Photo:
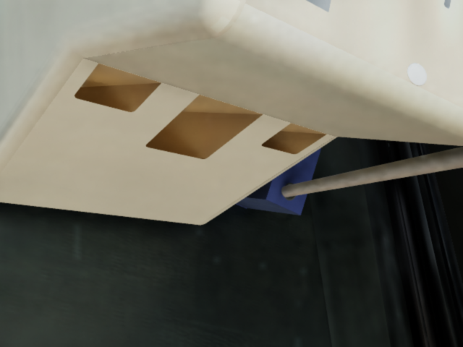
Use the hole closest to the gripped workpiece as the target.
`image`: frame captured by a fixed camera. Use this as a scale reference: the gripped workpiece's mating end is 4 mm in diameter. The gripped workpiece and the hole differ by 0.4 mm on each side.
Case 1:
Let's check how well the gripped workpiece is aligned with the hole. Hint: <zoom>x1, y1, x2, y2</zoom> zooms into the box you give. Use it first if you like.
<zoom>260, 130, 370, 240</zoom>
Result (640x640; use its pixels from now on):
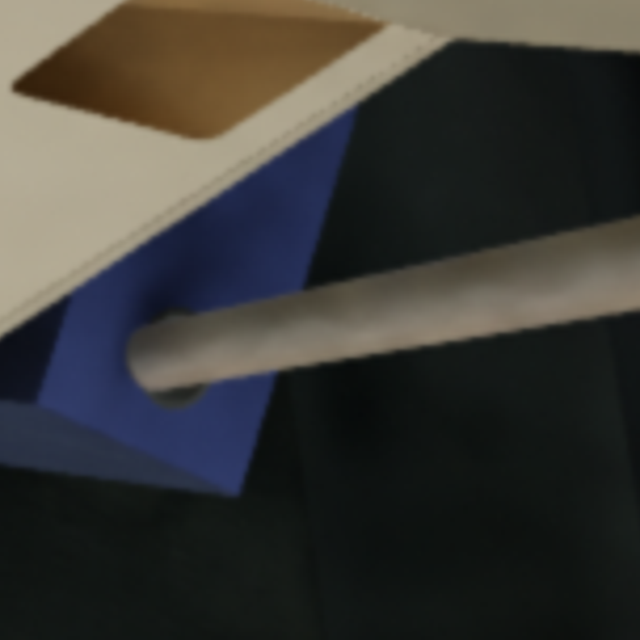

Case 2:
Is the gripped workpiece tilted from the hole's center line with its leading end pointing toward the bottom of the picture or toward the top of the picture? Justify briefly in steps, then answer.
Leading end at (140, 360)
20 mm back along its center line: (424, 304)
If it were straight, that would be at (395, 380)
The difference has a component of 78.4 px toward the top of the picture
At about 20.15 px/mm, that's 78.4 / 20.15 = 3.9 mm
Its rear end leans asin(3.9 / 20) = 11° that way, so its leading end points toward the bottom of the picture
Final answer: down

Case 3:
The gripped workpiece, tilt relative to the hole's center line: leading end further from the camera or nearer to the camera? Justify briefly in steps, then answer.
If it were straight, the gripped workpiece would be seen about 39° from end-on
It's seen about 46° from end-on
Its rear end leans 46 - 39 = 7° further from the camera, so its leading end points nearer to the camera
Final answer: nearer

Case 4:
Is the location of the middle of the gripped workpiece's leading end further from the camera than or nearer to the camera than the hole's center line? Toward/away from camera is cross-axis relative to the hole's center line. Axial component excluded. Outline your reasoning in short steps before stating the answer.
Leading end at (140, 360), hole at (176, 358)
Gap along the axis ≈ 0.4 mm
Pushed straight in, it lands at (136, 359)
Its miss has a component of 40.3 px nearer to the camera
Scale that way ≈ 14.08 px/mm
Offset = 40.3 / 14.08 = 2.9 mm
Final answer: nearer

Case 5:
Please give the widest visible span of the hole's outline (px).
89

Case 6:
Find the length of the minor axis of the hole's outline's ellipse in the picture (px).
68

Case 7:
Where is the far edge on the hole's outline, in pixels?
(211, 361)

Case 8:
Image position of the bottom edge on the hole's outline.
(173, 403)

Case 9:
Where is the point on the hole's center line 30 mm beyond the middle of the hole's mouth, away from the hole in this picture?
(582, 390)

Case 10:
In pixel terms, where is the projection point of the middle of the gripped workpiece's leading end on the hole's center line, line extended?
(181, 358)

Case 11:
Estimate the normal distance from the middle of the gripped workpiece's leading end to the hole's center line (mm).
2.9
